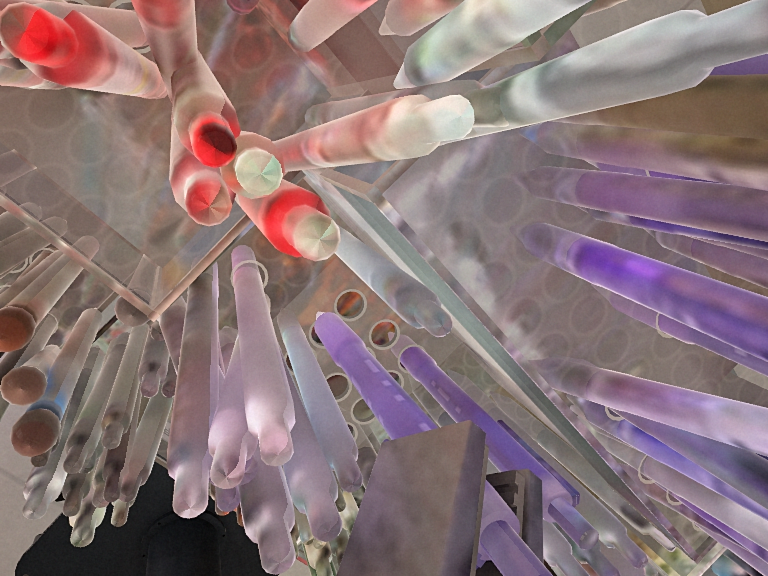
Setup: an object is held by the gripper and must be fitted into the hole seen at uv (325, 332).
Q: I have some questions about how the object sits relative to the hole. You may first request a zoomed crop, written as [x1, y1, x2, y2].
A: [240, 250, 360, 370]
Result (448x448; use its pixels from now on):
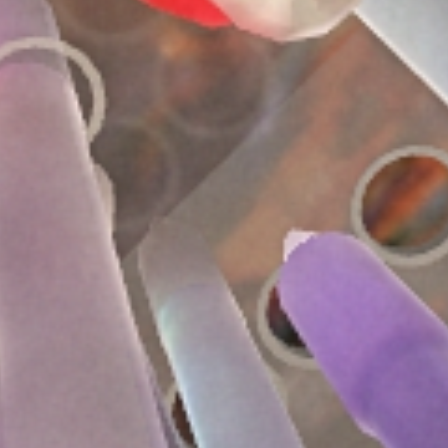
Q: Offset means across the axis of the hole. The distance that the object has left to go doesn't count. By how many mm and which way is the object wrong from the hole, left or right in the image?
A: 3.0 mm left
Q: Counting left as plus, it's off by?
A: 3.0 mm
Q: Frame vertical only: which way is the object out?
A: Toward the top
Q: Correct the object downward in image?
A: Yes
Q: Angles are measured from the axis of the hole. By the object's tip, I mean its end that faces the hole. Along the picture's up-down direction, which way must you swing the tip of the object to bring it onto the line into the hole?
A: Upward
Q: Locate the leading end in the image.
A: (292, 236)
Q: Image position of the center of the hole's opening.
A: (319, 309)
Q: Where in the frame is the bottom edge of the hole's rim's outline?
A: (321, 359)
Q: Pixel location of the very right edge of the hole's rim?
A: (371, 303)
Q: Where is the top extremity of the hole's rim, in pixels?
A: (317, 259)
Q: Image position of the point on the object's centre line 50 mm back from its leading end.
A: (429, 408)
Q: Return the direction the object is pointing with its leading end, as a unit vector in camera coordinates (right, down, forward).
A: [-0.34, -0.24, 0.91]
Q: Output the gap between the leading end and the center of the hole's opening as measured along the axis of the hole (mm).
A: 1.4 mm
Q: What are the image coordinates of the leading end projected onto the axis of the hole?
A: (322, 314)
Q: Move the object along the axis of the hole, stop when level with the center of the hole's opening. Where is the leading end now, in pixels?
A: (289, 232)
